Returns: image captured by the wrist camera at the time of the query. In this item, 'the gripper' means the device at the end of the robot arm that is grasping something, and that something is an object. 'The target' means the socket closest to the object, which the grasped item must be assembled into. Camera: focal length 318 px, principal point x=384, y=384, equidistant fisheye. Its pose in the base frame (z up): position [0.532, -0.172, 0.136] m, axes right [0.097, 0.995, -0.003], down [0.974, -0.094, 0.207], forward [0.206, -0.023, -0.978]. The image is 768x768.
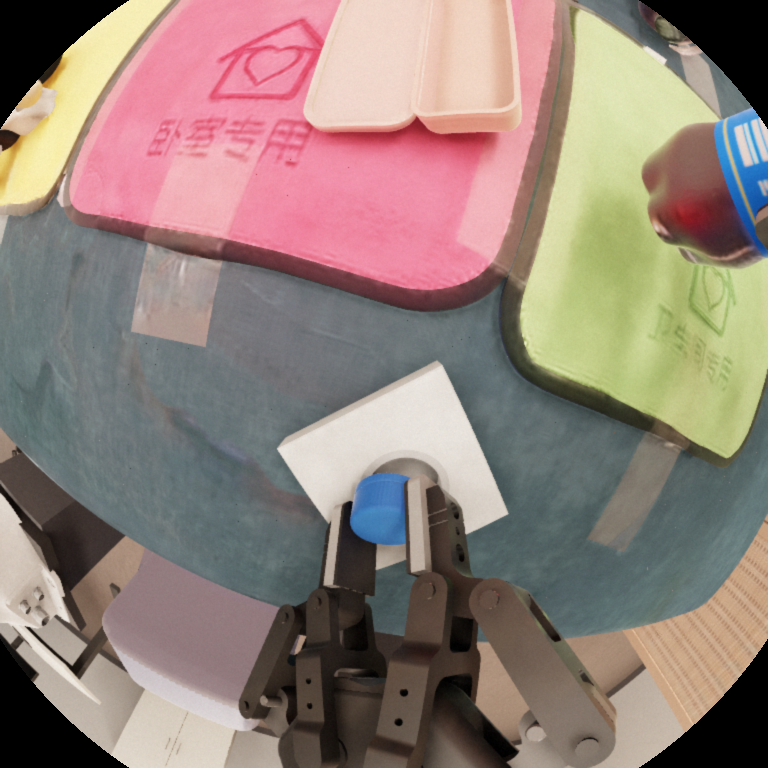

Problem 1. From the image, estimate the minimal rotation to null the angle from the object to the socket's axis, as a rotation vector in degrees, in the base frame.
[-8, -20, 0]
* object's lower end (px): x=391, y=495

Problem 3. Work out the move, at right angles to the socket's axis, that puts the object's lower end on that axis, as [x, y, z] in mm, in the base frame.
[2.9, 5.9, 0.0]
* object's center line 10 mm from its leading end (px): x=388, y=514

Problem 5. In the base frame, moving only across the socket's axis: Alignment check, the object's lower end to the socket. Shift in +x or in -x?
+x
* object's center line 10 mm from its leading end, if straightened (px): x=391, y=508

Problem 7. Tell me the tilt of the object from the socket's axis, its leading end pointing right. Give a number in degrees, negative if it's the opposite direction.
+8

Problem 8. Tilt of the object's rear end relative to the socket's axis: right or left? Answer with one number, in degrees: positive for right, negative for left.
-8
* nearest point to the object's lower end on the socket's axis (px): x=405, y=499
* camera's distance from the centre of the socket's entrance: 14.3 cm

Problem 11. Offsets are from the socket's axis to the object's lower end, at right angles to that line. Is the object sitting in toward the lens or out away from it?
in

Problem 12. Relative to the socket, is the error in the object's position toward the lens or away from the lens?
Toward the lens
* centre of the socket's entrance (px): x=404, y=490

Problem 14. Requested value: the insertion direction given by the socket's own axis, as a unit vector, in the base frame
[0.00, 0.00, -1.00]

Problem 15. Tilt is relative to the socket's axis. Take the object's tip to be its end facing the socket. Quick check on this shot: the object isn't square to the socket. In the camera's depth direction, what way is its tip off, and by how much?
Toward the camera, 21°

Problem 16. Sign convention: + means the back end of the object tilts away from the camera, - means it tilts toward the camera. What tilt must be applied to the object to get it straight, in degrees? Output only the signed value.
-21
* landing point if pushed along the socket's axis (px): x=390, y=486

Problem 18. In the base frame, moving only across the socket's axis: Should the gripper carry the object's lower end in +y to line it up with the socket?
yes
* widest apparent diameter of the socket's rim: 74 px
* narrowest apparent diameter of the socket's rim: 62 px
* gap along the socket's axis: 7.4 mm
